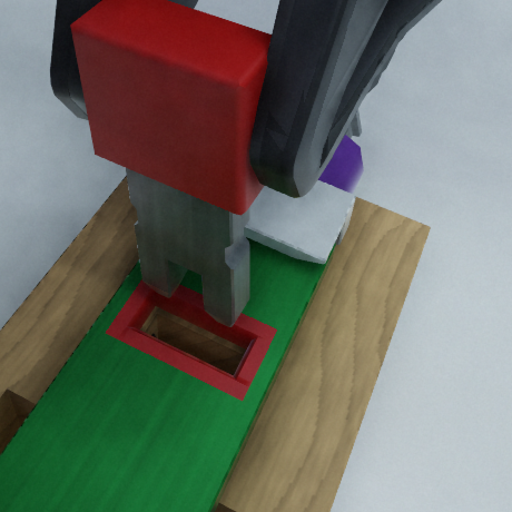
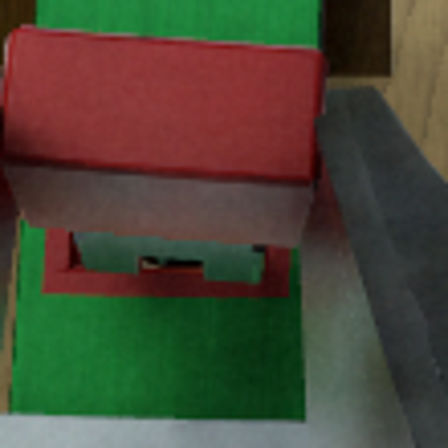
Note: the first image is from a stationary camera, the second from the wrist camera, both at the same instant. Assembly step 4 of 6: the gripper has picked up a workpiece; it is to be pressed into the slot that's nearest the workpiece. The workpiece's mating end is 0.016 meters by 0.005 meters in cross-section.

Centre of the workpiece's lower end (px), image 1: (196, 303)
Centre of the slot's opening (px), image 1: (192, 331)
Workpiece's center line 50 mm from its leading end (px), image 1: (176, 44)
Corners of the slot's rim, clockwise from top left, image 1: (154, 290), (254, 337), (234, 375), (131, 325)
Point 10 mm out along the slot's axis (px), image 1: (193, 296)
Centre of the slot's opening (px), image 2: (167, 234)
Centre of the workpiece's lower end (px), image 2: (174, 259)
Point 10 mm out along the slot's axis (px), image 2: (156, 207)
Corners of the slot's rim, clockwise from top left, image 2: (76, 199), (262, 201), (260, 269), (72, 266)
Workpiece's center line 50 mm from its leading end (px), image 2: (162, 111)
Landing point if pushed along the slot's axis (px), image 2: (177, 265)
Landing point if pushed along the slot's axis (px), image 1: (196, 312)
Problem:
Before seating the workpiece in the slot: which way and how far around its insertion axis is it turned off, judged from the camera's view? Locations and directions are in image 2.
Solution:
clockwise 3°
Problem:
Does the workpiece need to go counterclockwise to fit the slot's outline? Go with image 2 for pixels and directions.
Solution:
Yes
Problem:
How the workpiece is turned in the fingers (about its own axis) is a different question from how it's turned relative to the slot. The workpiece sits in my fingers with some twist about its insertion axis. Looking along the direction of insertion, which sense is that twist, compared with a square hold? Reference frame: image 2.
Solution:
Clockwise
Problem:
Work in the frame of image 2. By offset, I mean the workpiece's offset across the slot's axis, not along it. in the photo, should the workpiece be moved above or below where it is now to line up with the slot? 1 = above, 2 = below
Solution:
1
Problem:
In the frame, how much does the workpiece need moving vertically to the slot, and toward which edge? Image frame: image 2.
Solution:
3.0 mm, toward the top edge
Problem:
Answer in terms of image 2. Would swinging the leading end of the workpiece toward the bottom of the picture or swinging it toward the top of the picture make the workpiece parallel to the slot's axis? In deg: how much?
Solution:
Down, 2°
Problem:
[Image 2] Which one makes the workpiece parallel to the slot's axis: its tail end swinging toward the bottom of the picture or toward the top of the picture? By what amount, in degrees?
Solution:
Up, 2°
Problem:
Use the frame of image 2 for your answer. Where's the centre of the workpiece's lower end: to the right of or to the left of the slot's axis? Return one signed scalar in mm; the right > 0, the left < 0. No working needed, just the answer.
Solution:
0.9
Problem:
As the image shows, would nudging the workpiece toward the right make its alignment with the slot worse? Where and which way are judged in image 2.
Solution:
Yes
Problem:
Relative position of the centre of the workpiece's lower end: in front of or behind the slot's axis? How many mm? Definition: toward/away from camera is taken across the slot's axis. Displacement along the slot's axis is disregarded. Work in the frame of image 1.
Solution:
Behind, 3.1 mm
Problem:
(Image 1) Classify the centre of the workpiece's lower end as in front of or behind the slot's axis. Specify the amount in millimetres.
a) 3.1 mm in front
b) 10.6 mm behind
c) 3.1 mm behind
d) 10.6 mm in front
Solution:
c
